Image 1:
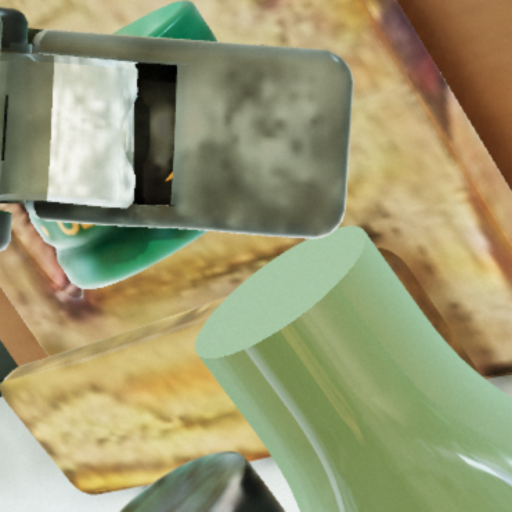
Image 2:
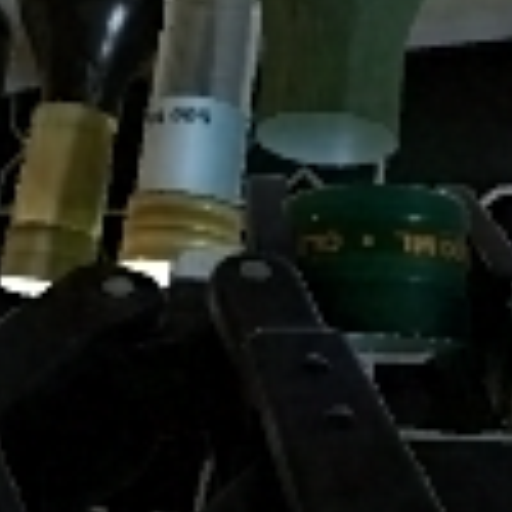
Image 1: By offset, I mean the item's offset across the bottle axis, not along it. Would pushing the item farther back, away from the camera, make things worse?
Yes
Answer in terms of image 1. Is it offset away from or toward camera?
Away
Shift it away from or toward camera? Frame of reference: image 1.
Toward
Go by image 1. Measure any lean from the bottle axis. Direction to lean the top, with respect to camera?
Toward the camera.
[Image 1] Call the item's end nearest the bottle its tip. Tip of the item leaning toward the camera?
Yes
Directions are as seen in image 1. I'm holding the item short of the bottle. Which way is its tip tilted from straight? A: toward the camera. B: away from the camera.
A
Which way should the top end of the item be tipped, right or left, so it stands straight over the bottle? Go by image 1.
It should be tipped left.
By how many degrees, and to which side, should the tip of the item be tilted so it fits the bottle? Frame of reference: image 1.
3° to the right
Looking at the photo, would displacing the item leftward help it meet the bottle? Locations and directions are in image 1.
No
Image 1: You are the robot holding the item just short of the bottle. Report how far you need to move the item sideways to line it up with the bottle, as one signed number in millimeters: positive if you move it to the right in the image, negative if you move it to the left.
+5 mm
